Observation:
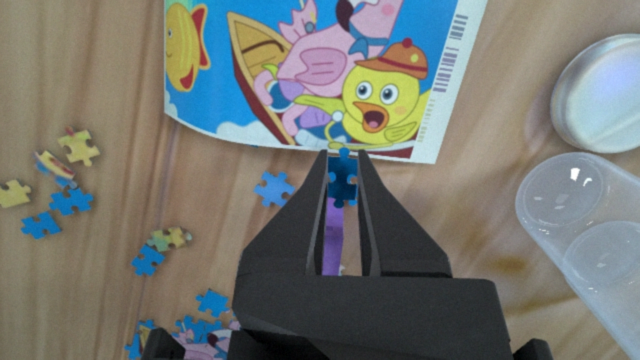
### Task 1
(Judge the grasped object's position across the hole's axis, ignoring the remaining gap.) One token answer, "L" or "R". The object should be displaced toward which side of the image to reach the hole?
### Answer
L

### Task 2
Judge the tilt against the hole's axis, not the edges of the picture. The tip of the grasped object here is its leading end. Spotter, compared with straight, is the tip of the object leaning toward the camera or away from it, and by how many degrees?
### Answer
Toward the camera, 9°

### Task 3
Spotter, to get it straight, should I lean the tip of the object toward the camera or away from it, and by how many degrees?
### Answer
Away from the camera, 9°
